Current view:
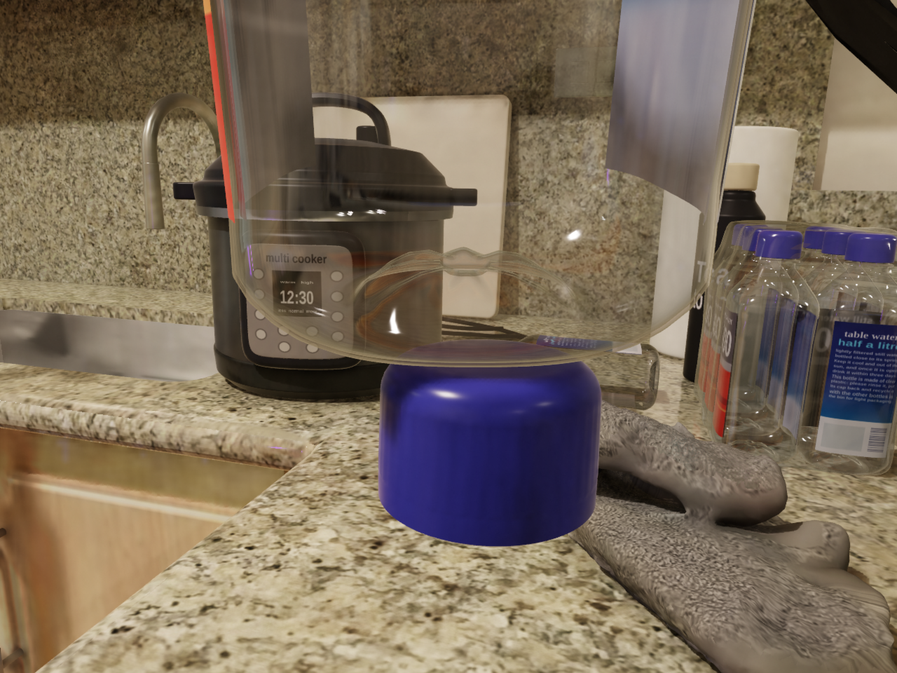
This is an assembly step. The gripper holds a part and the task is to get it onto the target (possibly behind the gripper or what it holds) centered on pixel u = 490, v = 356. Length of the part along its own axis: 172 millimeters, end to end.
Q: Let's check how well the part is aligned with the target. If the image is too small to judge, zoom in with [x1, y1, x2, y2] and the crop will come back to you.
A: [260, 0, 730, 470]
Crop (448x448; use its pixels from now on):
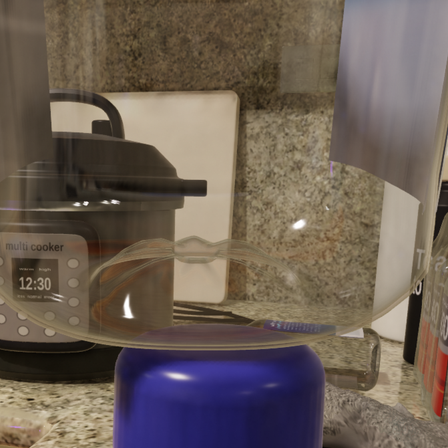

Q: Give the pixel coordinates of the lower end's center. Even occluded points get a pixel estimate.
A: (195, 291)

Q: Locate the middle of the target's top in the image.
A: (219, 340)

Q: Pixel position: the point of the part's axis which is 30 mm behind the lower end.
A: (199, 97)

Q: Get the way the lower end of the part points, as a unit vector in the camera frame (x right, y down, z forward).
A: [-0.01, 0.92, 0.39]

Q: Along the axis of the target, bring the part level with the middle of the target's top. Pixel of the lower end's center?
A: (194, 320)

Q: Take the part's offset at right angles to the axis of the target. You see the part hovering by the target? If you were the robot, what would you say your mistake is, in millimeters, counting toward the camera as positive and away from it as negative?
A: -12.8 mm

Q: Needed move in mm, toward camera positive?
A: 12.8 mm

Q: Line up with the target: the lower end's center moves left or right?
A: Right

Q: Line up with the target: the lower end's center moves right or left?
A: Right

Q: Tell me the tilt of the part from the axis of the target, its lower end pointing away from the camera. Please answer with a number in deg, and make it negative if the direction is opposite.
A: 10

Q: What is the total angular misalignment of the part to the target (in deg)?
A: 10°
